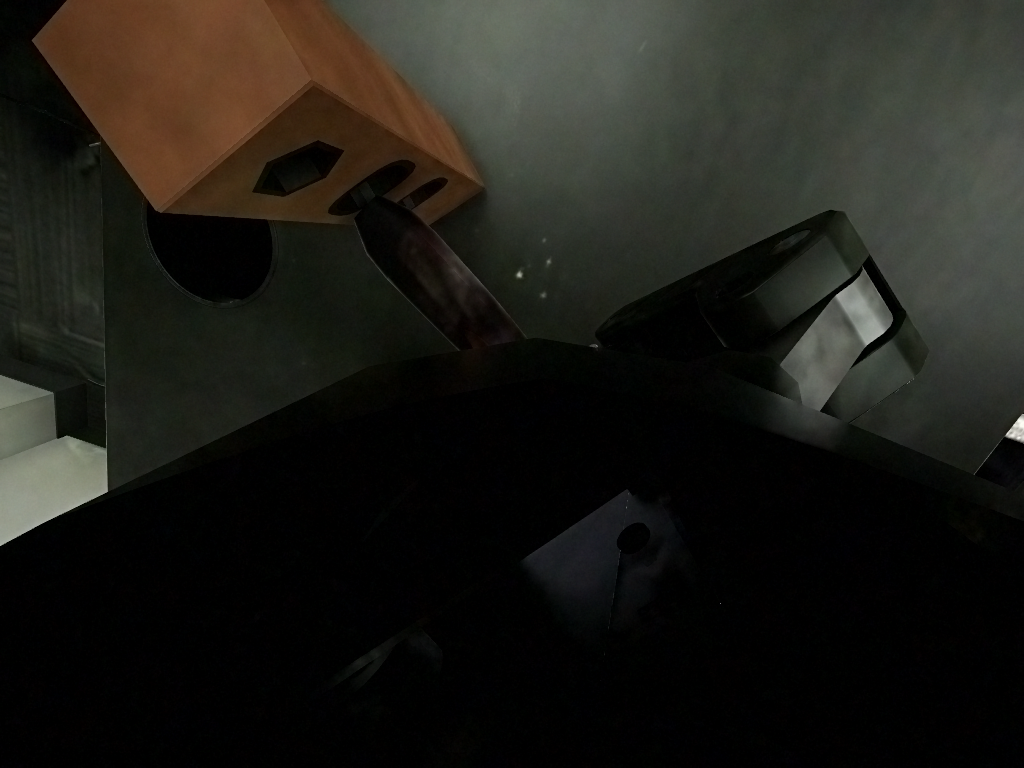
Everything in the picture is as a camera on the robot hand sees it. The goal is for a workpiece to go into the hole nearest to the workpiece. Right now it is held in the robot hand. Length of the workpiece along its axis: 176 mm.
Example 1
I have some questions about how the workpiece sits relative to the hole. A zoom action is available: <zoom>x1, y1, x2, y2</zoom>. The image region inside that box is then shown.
<zoom>270, 150, 590, 470</zoom>
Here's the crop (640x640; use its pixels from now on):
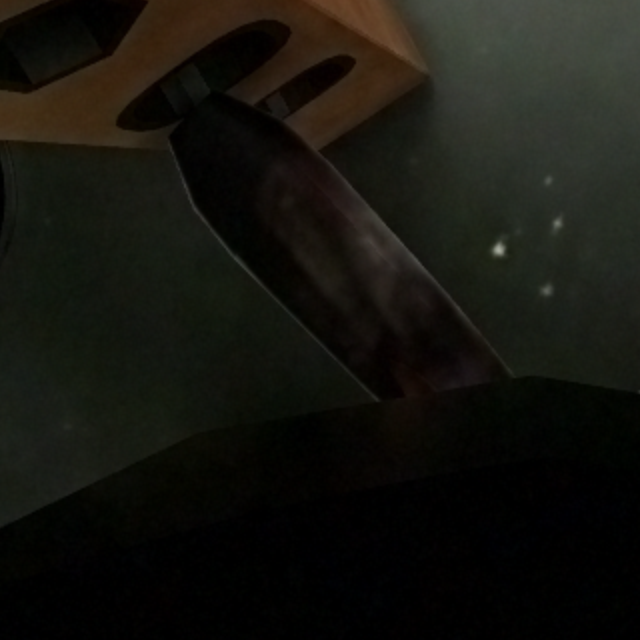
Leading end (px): (192, 113)
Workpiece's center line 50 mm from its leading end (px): (405, 353)
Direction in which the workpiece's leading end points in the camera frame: [-0.62, -0.69, -0.37]
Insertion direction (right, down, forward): [-0.49, -0.84, -0.22]
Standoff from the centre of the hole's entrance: 2.0 mm
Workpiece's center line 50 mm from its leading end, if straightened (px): (362, 391)
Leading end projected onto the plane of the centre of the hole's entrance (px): (185, 100)
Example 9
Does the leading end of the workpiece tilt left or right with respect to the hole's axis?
Left
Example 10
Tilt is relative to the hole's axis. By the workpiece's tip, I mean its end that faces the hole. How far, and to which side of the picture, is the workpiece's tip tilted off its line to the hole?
11° to the left
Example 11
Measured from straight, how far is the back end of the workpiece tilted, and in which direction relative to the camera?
8°, away from the camera
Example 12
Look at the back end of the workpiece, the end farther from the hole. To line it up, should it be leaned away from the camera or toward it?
Toward it
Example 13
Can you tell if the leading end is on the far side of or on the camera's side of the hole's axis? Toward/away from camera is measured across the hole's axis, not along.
Far side
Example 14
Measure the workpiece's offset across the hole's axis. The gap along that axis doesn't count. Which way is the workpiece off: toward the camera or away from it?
Away from the camera, 4.6 mm.
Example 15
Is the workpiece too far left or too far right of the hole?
left
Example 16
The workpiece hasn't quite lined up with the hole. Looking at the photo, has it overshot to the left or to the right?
It has overshot to the left.
